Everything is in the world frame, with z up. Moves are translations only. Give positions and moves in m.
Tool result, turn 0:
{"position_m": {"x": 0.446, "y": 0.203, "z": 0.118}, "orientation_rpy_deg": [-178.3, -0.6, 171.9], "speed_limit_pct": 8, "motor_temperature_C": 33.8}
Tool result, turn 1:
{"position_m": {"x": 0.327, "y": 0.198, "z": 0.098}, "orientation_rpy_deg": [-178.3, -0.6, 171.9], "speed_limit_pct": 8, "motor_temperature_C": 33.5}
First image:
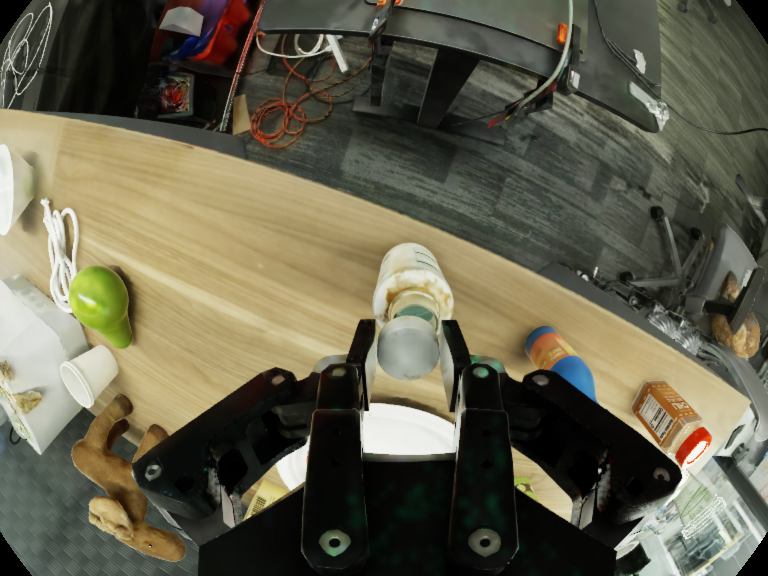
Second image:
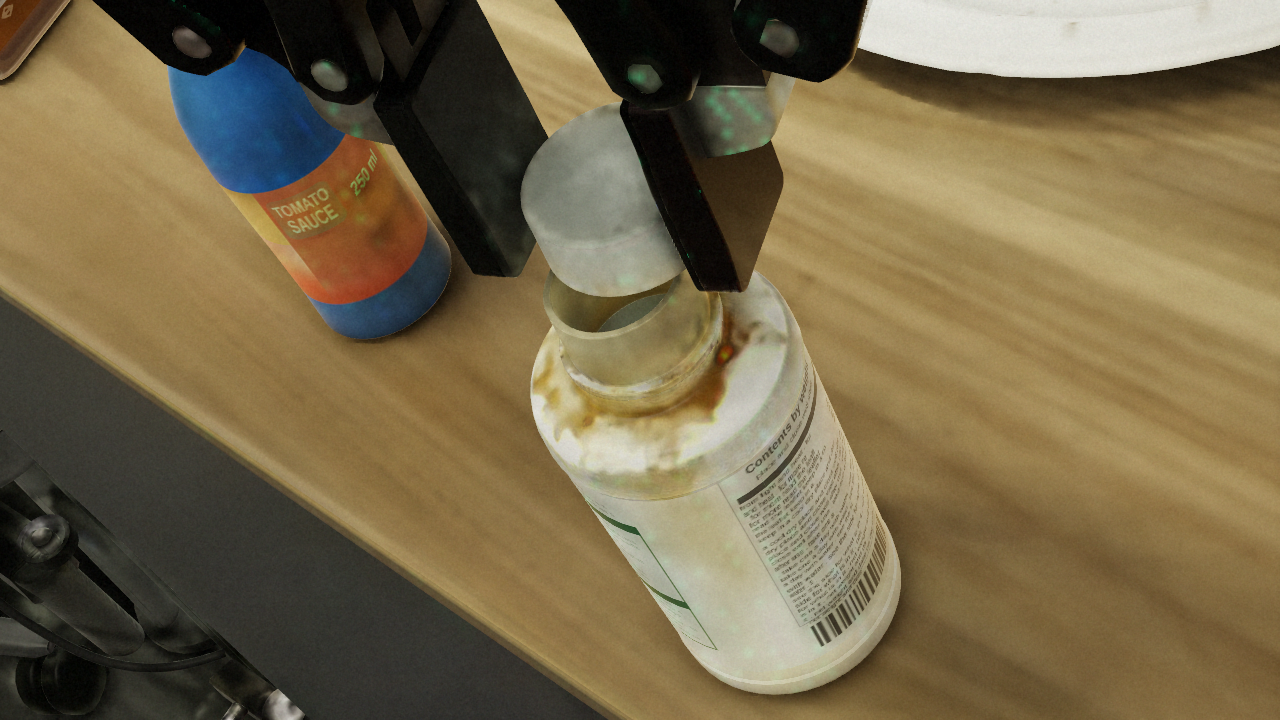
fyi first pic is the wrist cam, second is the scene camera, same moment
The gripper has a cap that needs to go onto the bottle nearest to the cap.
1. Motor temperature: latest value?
33.5 C
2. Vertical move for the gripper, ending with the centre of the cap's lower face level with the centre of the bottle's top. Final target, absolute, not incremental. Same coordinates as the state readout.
{"x": 0.327, "y": 0.198, "z": 0.093}
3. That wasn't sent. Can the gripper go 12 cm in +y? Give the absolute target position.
{"x": 0.327, "y": 0.318, "z": 0.098}
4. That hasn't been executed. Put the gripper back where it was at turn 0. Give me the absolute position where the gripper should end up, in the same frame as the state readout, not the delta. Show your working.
Now at {"x": 0.327, "y": 0.198, "z": 0.098}
Move by {"x": 0.119, "y": 0.005, "z": 0.020}
x: 0.327 + 0.119 = 0.446
y: 0.198 + 0.005 = 0.203
z: 0.098 + 0.020 = 0.118
=> {"x": 0.446, "y": 0.203, "z": 0.118}
